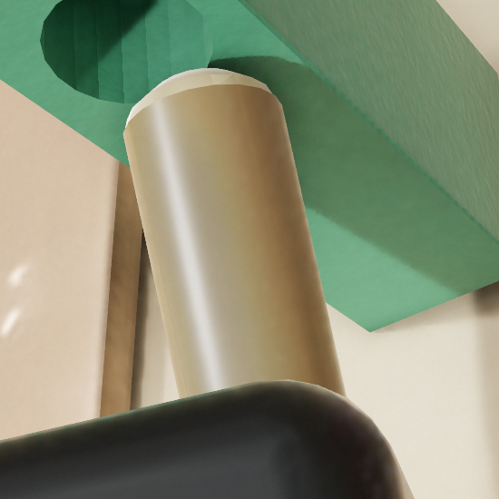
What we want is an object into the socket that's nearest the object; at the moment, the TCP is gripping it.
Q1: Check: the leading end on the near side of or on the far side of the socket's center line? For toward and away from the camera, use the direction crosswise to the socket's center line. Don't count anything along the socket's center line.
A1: far side
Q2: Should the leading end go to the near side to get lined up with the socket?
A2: yes
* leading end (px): [195, 88]
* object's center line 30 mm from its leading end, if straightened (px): [207, 273]
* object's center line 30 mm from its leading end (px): [239, 291]
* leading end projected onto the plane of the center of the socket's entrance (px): [194, 70]
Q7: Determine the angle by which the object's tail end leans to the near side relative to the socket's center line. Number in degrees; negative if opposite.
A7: -13
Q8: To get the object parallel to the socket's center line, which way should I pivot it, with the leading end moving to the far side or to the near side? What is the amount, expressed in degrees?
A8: far side, 13°
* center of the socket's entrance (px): [127, 46]
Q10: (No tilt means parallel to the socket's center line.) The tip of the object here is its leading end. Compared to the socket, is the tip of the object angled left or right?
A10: Left.
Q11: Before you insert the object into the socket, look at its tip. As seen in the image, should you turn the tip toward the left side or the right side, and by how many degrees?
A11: The right side, 9 degrees
